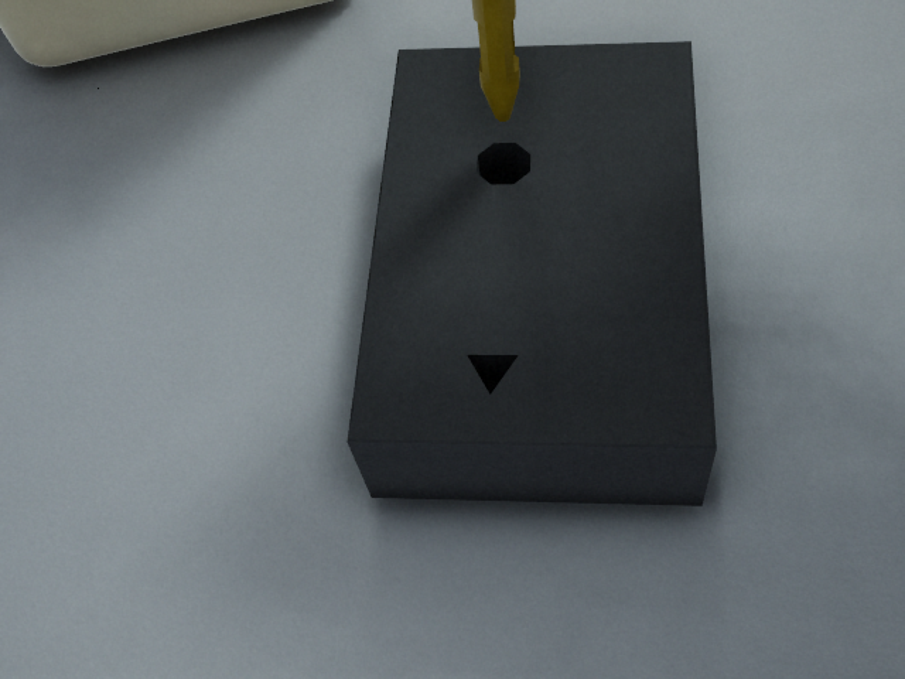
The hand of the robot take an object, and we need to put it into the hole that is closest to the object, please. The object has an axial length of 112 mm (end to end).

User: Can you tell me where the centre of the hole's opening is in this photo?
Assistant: [503, 163]
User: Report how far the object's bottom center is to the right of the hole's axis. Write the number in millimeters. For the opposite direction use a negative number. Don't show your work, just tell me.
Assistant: 0.8
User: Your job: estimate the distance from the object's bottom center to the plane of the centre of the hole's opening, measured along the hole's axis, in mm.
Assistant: 7.9 mm
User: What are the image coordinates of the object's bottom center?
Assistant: [503, 117]
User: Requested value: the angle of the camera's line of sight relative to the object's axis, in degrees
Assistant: 42 deg
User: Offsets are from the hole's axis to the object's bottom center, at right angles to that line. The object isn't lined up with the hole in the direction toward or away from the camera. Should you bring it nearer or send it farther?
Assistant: Nearer
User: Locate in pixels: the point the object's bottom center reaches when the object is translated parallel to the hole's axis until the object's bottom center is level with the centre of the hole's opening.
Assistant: [505, 144]
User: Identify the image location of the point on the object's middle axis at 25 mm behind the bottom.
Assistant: [495, 17]
